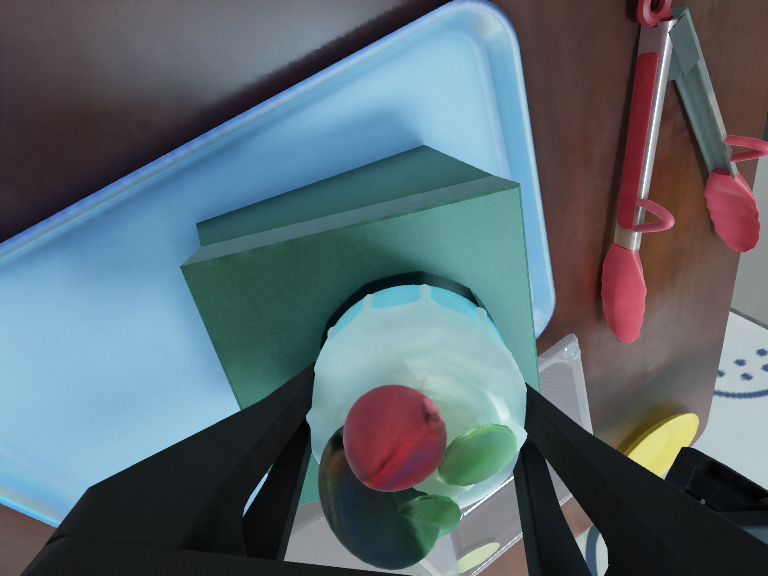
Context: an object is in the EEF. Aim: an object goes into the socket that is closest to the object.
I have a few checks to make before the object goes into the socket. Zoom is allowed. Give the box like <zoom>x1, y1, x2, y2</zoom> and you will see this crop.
<zoom>140, 136, 580, 576</zoom>
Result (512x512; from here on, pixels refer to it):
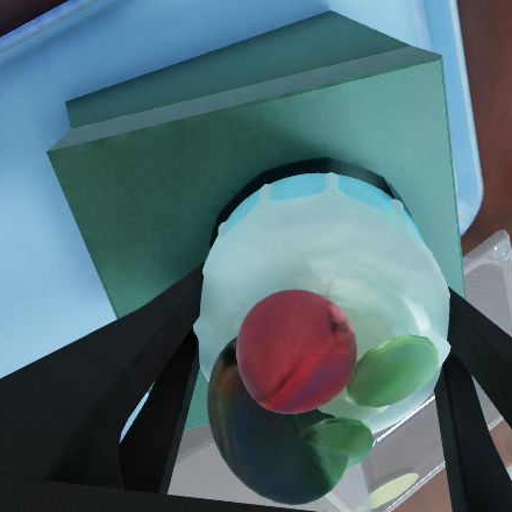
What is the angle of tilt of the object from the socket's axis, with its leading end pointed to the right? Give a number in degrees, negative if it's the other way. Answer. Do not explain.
+9.0
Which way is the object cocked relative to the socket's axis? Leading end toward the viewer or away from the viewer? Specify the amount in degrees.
Away, 4.2°
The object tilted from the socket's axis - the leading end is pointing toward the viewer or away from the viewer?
Away
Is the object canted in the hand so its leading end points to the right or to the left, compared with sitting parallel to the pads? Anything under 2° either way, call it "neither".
neither
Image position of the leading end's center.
[319, 273]
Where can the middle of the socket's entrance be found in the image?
[313, 258]
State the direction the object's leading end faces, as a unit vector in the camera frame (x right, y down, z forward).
[0.06, -0.33, 0.94]
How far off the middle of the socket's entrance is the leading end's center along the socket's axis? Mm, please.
8.8 mm
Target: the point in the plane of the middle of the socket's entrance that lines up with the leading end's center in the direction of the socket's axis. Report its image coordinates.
[314, 259]
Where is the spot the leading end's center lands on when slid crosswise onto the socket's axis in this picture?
[318, 272]
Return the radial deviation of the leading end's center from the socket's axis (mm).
0.5 mm
